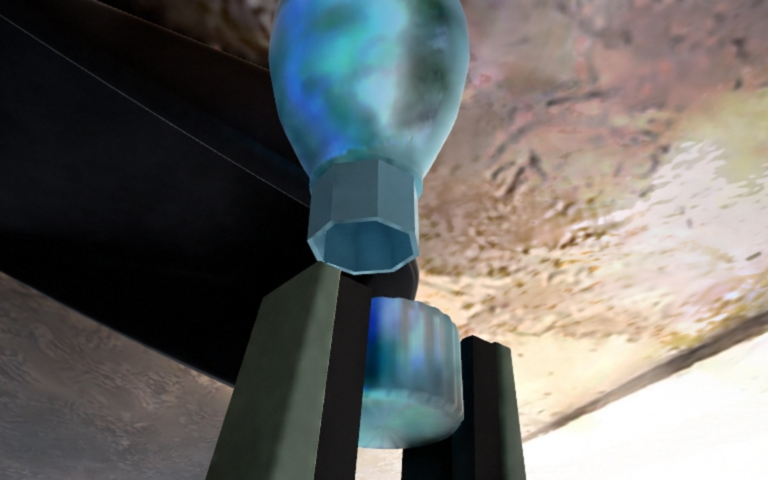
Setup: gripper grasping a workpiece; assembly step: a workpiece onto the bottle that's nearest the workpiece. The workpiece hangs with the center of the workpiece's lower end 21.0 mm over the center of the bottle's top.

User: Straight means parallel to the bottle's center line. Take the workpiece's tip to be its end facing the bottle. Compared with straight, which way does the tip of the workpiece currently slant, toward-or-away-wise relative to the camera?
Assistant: Away from the camera
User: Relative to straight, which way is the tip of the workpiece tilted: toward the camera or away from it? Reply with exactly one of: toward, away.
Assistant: away
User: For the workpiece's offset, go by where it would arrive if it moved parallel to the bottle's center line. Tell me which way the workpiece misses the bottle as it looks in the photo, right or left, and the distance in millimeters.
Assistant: Right, 5 millimeters
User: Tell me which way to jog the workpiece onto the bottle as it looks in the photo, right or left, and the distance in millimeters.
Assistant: Left, 5 millimeters
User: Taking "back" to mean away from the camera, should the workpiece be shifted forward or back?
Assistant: forward
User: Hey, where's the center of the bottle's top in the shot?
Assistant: (364, 248)
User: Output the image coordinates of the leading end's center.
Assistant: (385, 335)
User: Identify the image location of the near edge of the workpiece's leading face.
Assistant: (387, 295)
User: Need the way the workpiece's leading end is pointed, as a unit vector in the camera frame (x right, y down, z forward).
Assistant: [0.02, -0.79, 0.61]
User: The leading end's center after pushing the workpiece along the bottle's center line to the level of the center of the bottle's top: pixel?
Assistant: (385, 251)
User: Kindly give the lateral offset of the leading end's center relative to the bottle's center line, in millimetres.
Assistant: 5
